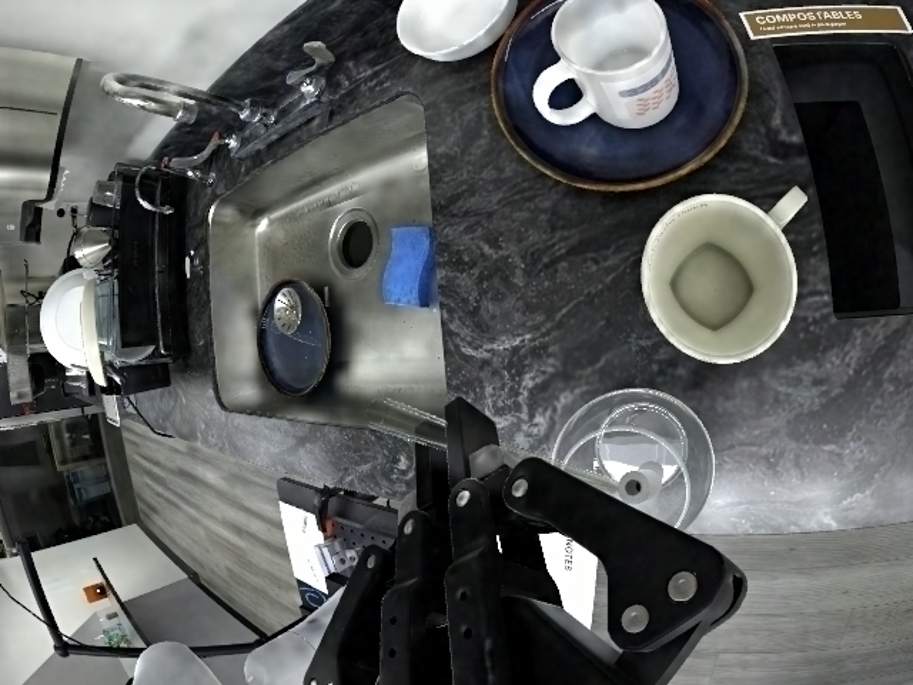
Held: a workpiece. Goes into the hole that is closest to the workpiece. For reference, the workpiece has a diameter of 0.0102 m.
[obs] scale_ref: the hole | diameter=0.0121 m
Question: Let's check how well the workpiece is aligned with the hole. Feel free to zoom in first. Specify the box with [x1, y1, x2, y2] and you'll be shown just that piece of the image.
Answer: [530, 400, 680, 550]
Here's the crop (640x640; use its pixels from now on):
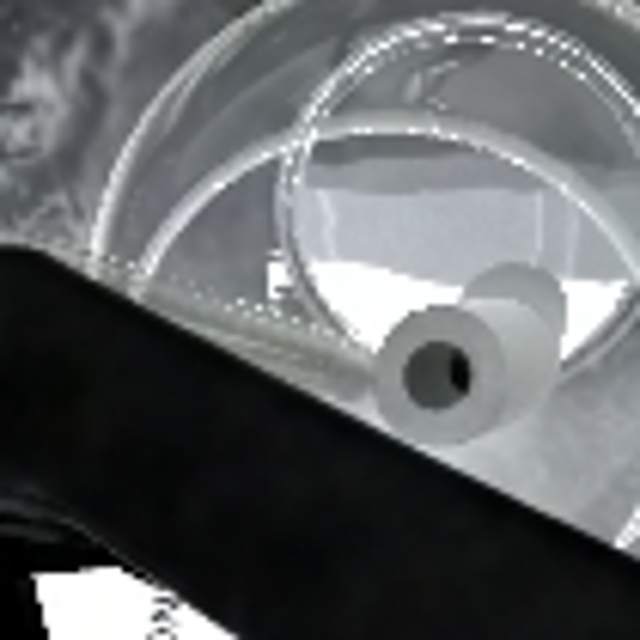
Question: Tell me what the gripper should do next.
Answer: Swing the workpiece's rear end 8 degrees down in the image, pivoting on its leading end. Shift the workpiece 3 mm down in the image and 9 mm closer to the camera. Then push it straight in.
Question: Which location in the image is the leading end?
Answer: (350, 370)
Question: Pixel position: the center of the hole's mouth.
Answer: (437, 376)
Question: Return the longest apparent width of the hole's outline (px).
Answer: 72
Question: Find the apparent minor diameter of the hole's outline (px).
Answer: 67
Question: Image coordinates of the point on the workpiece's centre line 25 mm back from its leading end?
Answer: (298, 356)
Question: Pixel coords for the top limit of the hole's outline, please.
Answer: (432, 341)
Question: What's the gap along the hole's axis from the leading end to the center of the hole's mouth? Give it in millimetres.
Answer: Unclear from this far: roughly 0 to 31 mm. A closer look would help.
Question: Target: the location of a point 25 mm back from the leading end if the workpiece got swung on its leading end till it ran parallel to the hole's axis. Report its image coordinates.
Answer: (296, 379)
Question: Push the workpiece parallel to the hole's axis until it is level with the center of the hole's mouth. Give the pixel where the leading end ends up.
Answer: (386, 365)
